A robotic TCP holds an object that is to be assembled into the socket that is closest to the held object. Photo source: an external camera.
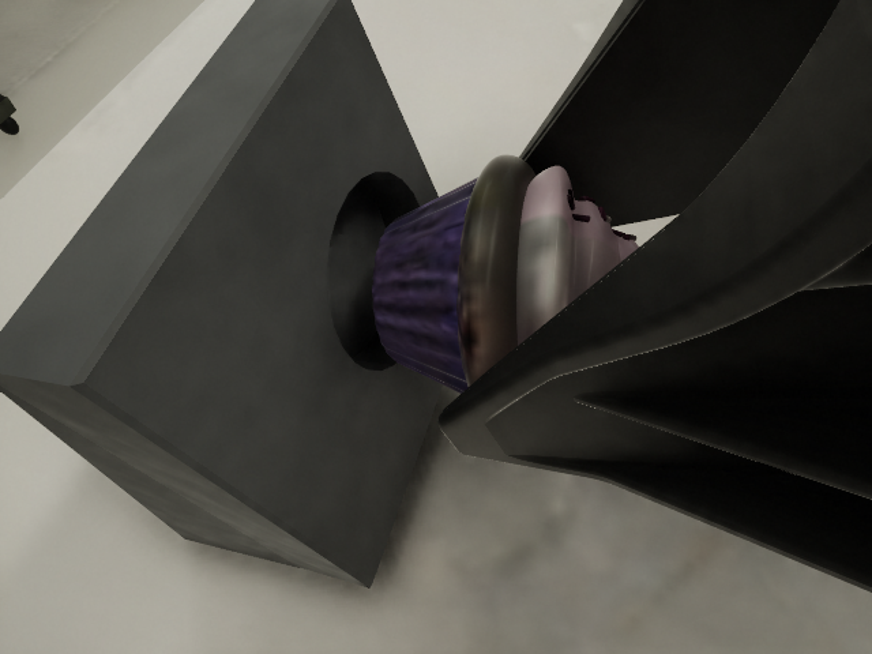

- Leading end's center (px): [395, 291]
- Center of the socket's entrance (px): [385, 272]
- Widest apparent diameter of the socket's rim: 199 px
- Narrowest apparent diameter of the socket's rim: 104 px
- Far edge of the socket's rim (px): [430, 276]
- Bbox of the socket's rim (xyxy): [326, 171, 430, 370]
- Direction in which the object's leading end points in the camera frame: [-0.96, -0.01, 0.29]
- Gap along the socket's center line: 2 mm
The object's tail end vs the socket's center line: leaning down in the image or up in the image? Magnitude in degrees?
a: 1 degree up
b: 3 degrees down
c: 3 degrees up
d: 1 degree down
c
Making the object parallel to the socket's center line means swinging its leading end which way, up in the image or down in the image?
Up
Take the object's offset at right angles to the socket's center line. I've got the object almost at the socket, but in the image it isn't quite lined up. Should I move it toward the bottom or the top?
top
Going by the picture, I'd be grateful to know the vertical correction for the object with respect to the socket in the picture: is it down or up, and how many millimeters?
Up, 4 mm
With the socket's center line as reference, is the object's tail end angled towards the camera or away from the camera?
Away
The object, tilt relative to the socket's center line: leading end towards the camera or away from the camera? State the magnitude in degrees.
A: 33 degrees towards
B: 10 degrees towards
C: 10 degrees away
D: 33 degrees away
B
